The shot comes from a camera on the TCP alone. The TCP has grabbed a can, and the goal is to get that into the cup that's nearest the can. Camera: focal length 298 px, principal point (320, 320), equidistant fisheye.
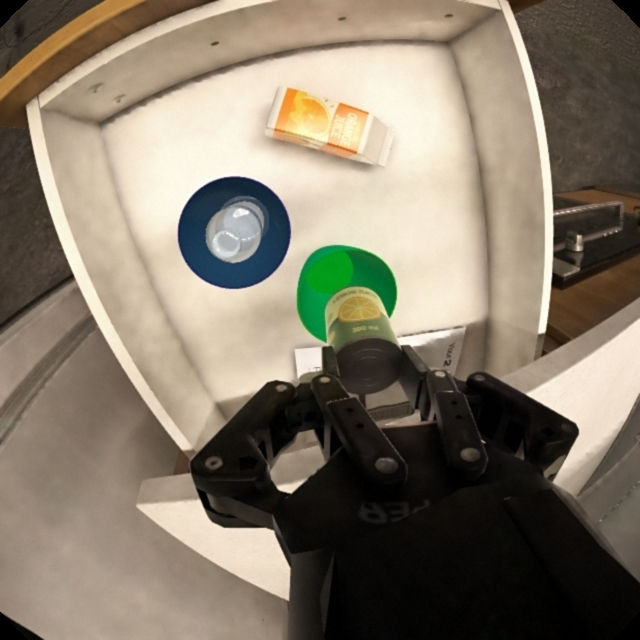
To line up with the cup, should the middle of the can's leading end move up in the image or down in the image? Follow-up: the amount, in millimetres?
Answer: up, 5.2 mm

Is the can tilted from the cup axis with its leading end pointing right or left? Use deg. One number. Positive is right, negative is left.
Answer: +7

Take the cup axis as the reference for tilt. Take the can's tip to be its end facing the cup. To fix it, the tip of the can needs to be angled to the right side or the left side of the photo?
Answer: It needs to be angled to the left side.

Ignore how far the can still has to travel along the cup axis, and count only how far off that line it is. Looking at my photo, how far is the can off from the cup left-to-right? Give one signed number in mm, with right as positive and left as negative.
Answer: +1.7 mm

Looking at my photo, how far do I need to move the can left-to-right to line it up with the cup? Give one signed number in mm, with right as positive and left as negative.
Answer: -1.7 mm

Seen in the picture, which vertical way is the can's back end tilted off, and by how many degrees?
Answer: Down, 7°

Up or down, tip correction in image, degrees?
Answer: Down 7°

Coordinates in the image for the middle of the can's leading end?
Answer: (354, 311)

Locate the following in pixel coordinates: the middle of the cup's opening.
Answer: (349, 300)

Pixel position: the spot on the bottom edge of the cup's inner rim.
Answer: (347, 344)

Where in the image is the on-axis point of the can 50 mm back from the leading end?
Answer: (364, 355)

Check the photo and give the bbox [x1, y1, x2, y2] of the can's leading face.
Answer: [325, 285, 382, 334]

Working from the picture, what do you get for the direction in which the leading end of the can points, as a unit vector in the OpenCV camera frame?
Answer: [-0.03, -0.54, 0.84]

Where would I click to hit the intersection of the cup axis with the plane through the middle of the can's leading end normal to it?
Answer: (352, 304)

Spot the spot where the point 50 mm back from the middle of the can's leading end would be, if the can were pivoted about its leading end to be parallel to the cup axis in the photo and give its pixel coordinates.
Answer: (375, 345)

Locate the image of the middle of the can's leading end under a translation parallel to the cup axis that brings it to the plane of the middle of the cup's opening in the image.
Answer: (351, 306)
